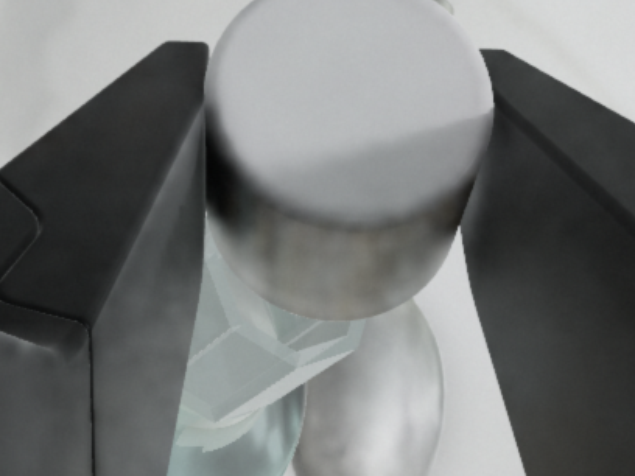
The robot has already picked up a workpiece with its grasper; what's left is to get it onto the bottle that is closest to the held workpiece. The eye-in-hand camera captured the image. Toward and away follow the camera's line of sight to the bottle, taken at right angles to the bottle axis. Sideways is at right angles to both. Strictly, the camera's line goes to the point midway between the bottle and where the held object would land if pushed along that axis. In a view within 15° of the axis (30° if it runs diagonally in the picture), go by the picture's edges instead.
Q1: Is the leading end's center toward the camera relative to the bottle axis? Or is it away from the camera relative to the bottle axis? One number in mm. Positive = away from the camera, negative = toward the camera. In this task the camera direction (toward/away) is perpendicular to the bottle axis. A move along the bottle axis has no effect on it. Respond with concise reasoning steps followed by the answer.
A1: Leading end at (330, 197), bottle at (292, 270)
Gap along the axis ≈ 6.7 mm
Pushed straight on, it lands at (296, 226)
Its miss has a component of 29.7 px away from the camera
Scale that way ≈ 8.51 px/mm
Offset = 29.7 / 8.51 = 3.5 mm
Answer: 3.5
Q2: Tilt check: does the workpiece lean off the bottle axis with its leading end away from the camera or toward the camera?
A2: away
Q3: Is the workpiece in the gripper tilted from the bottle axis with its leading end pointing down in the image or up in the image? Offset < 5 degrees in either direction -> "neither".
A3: down
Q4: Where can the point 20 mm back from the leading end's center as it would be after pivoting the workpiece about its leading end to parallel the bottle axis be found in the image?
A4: (454, 93)
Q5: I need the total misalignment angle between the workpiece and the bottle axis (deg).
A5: 26 degrees
